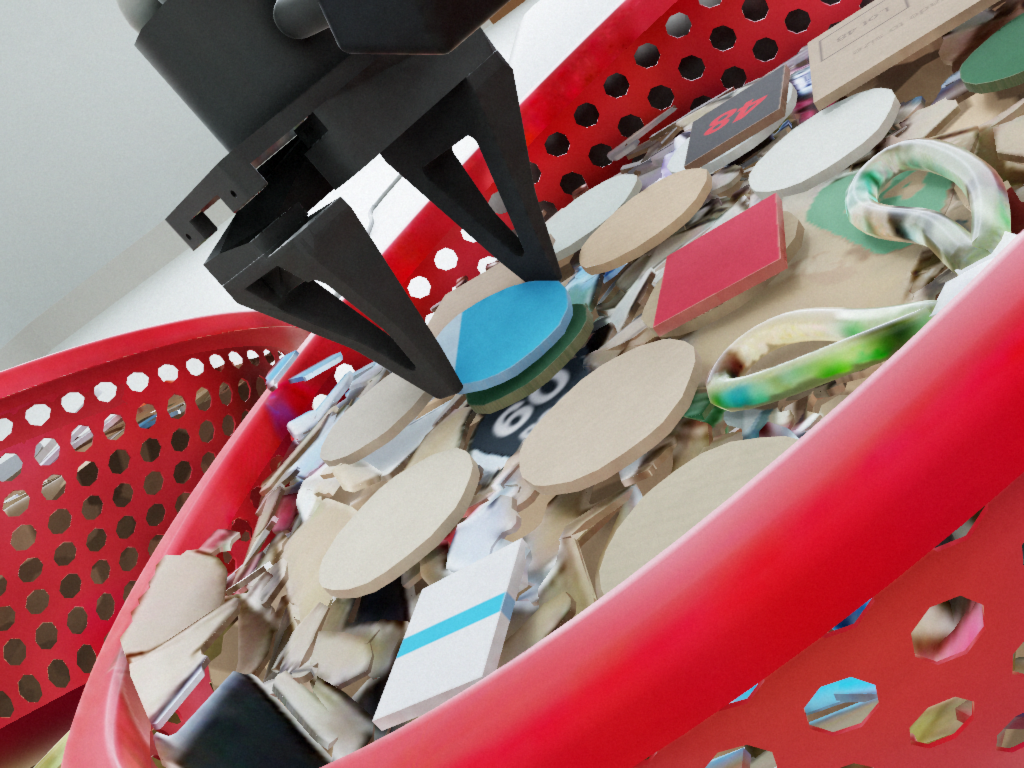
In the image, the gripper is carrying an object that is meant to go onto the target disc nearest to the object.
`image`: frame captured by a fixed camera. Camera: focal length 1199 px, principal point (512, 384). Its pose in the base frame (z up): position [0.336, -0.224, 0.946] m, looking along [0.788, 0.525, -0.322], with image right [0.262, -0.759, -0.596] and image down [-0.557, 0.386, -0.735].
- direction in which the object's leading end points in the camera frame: [0.45, 0.75, 0.48]
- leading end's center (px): (500, 338)
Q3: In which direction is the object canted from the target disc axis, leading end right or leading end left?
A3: left
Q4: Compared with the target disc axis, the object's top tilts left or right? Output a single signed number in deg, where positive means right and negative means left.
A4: 7
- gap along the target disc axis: 6.6 mm
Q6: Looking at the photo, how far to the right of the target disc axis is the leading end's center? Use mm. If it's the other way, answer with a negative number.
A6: -2.8
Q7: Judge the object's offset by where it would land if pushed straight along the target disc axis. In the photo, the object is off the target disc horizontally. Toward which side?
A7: The left side
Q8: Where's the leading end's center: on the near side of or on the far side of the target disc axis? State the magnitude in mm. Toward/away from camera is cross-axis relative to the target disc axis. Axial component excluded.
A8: far side, 9.1 mm
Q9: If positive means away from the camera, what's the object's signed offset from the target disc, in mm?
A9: +9.1 mm
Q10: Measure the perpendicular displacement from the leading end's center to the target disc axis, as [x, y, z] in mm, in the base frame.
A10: [-6.1, -7.3, 0.0]
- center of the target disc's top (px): (523, 354)
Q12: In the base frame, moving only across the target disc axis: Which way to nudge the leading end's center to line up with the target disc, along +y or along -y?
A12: -y
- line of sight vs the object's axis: 63°
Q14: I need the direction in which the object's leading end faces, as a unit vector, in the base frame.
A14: [0.08, 0.20, -0.98]
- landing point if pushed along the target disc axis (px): (512, 353)
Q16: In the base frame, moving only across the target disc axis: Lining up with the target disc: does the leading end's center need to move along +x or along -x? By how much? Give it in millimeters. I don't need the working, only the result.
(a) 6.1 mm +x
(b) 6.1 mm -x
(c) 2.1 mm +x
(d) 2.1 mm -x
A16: b
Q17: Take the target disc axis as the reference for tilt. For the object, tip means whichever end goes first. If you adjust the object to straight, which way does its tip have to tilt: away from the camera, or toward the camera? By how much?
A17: Toward the camera, 10 degrees
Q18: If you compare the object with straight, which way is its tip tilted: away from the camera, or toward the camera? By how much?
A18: Away from the camera, 10 degrees
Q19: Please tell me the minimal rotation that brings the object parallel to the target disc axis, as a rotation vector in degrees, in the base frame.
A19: [-12, 5, 0]
